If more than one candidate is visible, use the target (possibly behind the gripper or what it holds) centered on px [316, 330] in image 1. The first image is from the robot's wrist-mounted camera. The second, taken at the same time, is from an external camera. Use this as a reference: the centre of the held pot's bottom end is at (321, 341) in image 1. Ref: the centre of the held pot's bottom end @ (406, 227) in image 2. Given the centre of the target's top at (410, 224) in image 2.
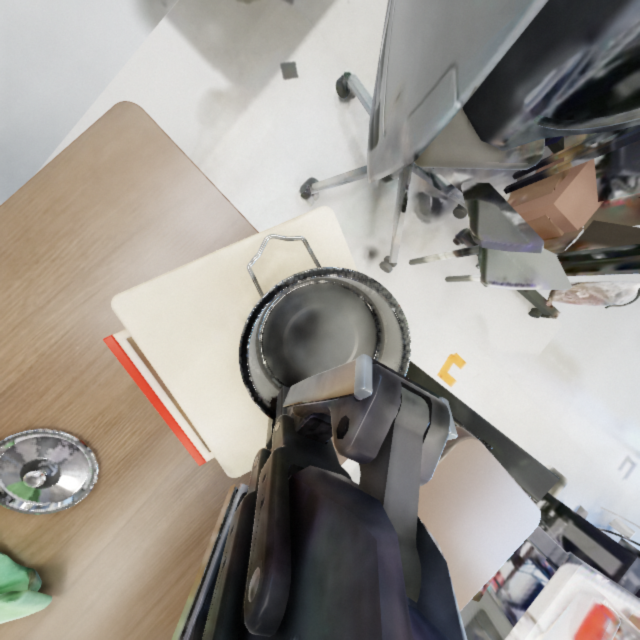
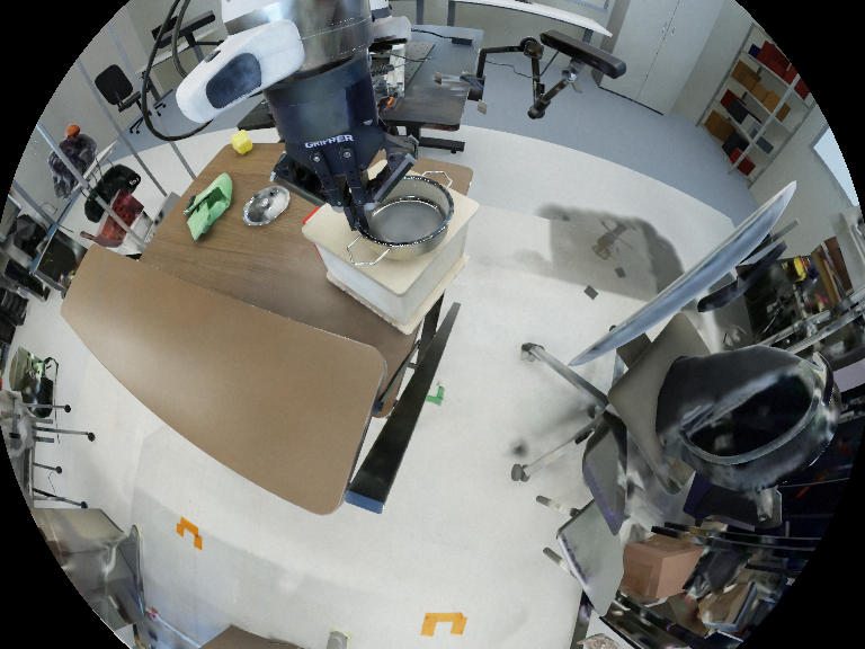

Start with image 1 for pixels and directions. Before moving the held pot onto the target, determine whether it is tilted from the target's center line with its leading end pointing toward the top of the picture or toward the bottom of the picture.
up

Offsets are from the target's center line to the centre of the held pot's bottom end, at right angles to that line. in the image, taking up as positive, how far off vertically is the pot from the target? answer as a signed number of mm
-7.1 mm

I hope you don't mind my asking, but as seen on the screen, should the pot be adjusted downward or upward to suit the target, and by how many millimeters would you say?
Upward, 7.1 mm
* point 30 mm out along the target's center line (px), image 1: (325, 340)
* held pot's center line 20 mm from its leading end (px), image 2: (403, 214)
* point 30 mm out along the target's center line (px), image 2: (409, 205)
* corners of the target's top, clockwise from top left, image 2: (332, 251), (418, 172), (482, 203), (401, 297)
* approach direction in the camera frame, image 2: [-0.03, 0.37, 0.93]
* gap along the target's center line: 3.1 mm
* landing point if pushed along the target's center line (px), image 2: (406, 228)
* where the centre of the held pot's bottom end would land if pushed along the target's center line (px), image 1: (320, 340)

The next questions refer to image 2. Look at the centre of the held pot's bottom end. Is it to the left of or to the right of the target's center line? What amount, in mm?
left, 5.2 mm

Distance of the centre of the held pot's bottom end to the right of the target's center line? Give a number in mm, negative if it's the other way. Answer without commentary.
-5.2
